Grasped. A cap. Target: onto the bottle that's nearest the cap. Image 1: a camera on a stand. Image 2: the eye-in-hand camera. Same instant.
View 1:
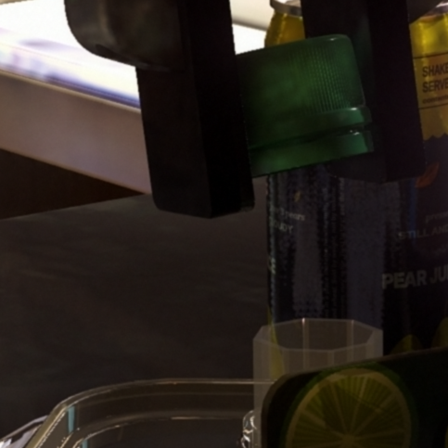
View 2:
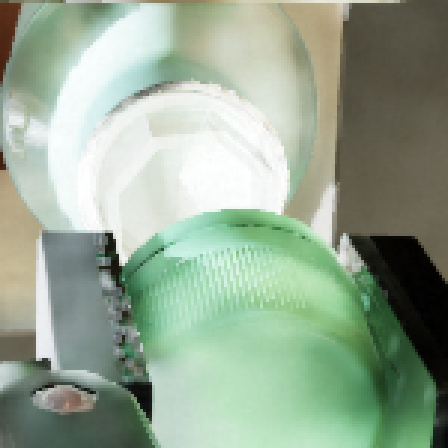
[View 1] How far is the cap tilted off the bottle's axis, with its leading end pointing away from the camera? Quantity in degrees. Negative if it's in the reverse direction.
-13.7

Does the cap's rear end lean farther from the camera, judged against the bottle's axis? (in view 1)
Yes

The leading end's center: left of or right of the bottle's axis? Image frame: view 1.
Left

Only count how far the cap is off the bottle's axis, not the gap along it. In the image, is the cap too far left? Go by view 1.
Yes

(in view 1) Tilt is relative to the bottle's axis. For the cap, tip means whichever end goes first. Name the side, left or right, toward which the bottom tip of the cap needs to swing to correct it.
left

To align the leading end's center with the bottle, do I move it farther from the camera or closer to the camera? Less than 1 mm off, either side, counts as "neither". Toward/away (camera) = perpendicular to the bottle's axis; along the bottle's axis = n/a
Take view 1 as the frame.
Closer

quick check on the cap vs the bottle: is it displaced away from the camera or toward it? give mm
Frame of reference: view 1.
away from the camera, 2.4 mm

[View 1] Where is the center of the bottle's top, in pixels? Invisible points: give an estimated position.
[318, 334]

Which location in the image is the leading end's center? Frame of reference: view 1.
[297, 168]

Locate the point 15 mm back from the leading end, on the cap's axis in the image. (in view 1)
[276, 74]

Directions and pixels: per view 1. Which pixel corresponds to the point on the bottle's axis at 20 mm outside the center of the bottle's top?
[316, 211]

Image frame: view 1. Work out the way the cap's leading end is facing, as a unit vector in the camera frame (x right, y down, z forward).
[0.21, 0.98, 0.01]

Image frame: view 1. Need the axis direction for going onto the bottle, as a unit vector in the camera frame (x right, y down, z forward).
[0.02, 0.97, 0.25]

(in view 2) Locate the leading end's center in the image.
[227, 313]

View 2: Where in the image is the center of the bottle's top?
[193, 218]

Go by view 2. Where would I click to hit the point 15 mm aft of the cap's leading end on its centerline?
[249, 403]

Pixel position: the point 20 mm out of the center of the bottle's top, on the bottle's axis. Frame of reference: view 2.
[208, 262]

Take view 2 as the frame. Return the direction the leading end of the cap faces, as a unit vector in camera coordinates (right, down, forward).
[-0.05, -0.59, 0.80]

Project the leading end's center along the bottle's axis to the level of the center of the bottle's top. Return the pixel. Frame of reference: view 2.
[204, 249]

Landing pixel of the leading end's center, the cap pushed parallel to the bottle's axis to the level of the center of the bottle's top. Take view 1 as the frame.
[299, 330]
